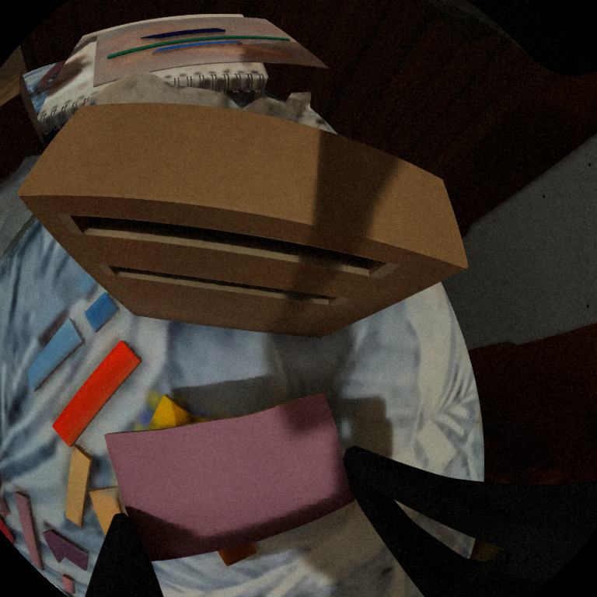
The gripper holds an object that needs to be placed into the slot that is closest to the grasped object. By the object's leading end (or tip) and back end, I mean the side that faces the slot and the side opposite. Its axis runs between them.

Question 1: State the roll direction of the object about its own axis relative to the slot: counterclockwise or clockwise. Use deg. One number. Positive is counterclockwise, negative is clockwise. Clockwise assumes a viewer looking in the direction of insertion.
-6
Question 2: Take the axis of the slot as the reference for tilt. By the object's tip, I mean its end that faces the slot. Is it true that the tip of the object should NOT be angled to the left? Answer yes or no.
yes
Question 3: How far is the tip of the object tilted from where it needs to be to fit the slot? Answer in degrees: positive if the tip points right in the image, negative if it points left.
-16°
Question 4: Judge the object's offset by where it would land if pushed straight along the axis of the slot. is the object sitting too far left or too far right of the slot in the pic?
too far right
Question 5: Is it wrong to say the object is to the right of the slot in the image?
No
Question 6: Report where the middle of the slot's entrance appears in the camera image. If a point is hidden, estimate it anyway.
[221, 285]
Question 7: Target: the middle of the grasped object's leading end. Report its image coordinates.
[218, 417]
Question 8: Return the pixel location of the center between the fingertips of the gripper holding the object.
[243, 498]
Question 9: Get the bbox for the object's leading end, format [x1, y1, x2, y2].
[104, 391, 324, 434]
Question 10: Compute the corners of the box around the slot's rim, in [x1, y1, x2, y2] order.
[107, 265, 338, 304]
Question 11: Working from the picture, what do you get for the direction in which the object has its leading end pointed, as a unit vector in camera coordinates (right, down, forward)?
[-0.24, -0.93, 0.27]
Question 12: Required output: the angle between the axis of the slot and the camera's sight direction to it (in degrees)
70
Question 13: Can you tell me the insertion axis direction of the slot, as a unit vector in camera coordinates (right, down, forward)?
[0.04, -0.95, 0.32]
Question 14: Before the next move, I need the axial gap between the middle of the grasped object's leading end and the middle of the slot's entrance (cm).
4.0
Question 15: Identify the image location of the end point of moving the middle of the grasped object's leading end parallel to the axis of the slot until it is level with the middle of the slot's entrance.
[230, 287]
